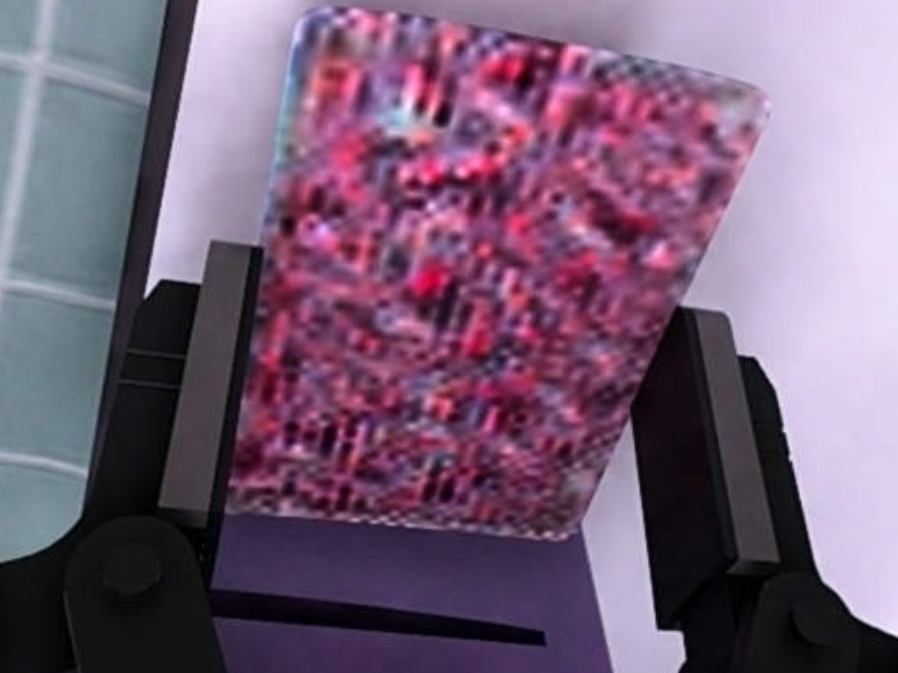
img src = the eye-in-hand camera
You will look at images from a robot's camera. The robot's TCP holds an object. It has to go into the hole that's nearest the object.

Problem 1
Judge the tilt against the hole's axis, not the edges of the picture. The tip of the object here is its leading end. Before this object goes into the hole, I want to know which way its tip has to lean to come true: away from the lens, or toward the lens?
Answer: Toward the lens

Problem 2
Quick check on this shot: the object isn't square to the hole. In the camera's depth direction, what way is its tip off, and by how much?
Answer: Away from the camera, 4°

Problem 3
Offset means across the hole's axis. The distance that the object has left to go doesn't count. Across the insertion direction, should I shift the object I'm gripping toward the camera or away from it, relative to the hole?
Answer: I should shift it toward the camera.
